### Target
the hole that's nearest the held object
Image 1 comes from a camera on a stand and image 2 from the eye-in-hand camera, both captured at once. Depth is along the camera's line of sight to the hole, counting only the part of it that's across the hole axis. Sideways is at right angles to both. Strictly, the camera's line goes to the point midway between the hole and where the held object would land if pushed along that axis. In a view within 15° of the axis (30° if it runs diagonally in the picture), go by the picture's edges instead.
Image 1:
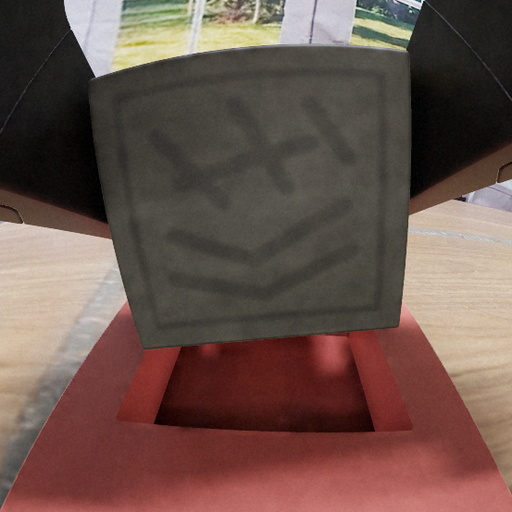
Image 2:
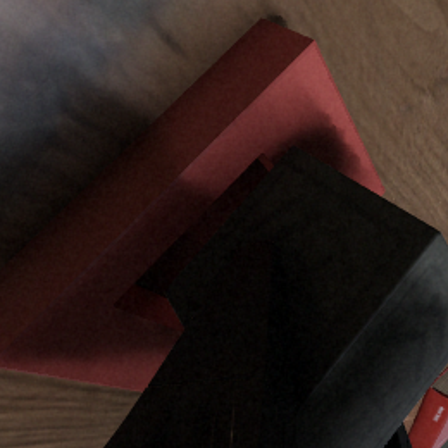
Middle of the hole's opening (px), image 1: (267, 336)
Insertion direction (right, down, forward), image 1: [-0.08, 0.83, 0.55]

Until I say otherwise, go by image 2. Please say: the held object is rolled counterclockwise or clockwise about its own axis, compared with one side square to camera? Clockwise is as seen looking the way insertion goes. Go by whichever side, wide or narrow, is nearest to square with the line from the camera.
Counterclockwise
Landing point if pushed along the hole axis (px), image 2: (260, 236)
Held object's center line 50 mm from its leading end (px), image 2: (390, 364)
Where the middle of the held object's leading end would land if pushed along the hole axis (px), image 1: (266, 314)

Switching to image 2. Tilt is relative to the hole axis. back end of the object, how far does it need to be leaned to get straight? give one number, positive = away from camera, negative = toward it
+7°

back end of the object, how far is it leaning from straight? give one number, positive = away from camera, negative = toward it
-7°
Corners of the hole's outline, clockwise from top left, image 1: (183, 282), (356, 289), (414, 430), (114, 420)

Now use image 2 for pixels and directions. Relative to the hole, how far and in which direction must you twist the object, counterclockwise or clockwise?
Twist it 2° clockwise.

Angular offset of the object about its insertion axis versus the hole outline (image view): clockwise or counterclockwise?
counterclockwise

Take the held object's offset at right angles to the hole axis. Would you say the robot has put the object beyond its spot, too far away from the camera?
No
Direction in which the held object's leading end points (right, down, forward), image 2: [-0.56, -0.38, 0.74]
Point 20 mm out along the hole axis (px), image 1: (271, 260)
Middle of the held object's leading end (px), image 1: (267, 283)
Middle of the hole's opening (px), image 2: (237, 261)
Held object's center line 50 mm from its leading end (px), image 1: (251, 86)
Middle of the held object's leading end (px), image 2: (276, 252)
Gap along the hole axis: 9.3 mm
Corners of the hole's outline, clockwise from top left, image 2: (262, 151), (326, 229), (218, 345), (111, 306)
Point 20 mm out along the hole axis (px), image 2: (271, 301)

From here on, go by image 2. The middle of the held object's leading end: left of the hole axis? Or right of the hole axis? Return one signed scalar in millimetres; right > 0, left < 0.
11.2

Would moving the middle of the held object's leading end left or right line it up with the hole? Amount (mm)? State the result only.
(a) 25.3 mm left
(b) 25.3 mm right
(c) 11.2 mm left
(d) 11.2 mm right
c
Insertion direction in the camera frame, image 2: [-0.60, -0.47, 0.65]

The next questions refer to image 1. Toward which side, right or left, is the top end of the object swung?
left

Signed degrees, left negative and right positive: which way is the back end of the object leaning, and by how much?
-7°
